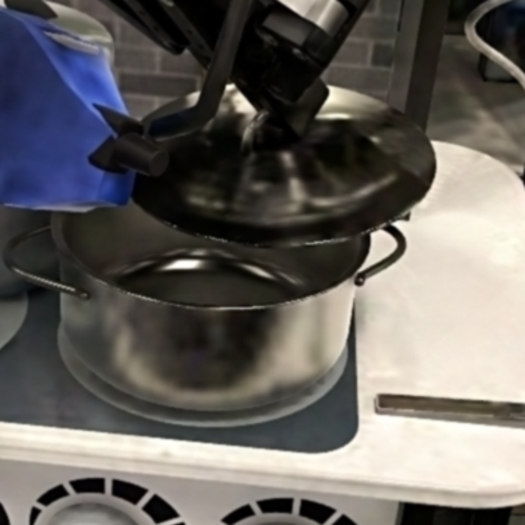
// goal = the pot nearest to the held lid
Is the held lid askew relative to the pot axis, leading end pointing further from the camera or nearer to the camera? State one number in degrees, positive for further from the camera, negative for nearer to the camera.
6

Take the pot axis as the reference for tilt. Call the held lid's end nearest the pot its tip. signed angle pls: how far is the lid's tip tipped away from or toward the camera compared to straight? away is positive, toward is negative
+6°

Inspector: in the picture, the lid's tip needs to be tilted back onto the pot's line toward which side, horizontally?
Left

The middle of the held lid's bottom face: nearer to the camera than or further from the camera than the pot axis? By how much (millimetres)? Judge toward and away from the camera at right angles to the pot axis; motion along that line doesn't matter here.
further, 13.6 mm

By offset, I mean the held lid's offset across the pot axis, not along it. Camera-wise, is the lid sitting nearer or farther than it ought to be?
farther
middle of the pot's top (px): (211, 221)
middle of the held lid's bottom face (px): (275, 157)
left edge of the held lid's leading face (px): (118, 155)
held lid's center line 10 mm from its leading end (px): (275, 134)
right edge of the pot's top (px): (371, 233)
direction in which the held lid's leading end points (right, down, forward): [0.03, 0.79, 0.62]
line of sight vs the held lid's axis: 59°
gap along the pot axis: 22.0 mm
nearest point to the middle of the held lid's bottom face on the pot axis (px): (214, 169)
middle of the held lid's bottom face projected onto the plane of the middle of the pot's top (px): (270, 209)
